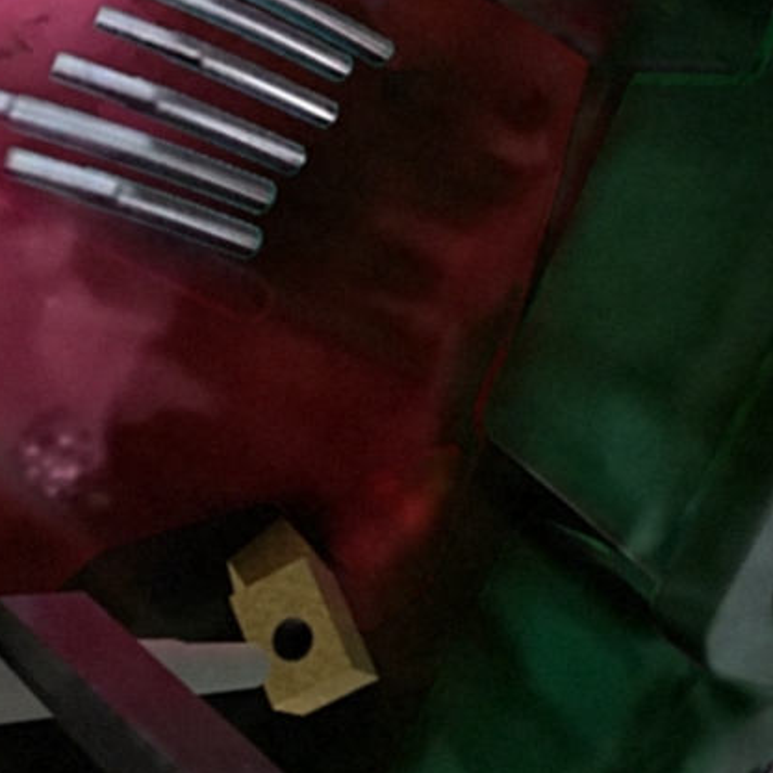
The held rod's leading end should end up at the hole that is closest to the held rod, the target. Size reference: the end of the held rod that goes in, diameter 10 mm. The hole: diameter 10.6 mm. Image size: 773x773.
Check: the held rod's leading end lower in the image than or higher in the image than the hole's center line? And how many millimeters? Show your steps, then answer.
Leading end at [252, 665], hole at [292, 639]
Gap along the axis ≈ 25.9 mm
Pushed straight in, it lands at [294, 677]
Its miss has a component of 35.2 px down in the image
Scale that way ≈ 3.96 px/mm
Offset = 35.2 / 3.96 = 8.9 mm
Answer: Lower, 8.9 mm

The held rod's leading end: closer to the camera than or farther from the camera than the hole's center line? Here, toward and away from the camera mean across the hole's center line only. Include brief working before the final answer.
Leading end at [252, 665], hole at [292, 639]
Gap along the axis ≈ 25.9 mm
Pushed straight in, it lands at [294, 677]
Its miss has a component of 14.1 px closer to the camera
Scale that way ≈ 3.65 px/mm
Offset = 14.1 / 3.65 = 3.9 mm
Answer: Closer

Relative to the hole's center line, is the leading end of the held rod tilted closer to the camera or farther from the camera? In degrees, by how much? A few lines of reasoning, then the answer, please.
Leading end at [252, 665]
50 mm back along its center line: [138, 673]
If it were straight, that would be at [137, 631]
The difference has a component of 12.2 px closer to the camera
At about 4.78 px/mm, that's 12.2 / 4.78 = 2.6 mm
Its tail end leans asin(2.6 / 50) = 3° that way, so its leading end points farther from the camera
Answer: Farther, 3°
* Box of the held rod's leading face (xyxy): [232, 643, 272, 687]
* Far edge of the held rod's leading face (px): [233, 658]
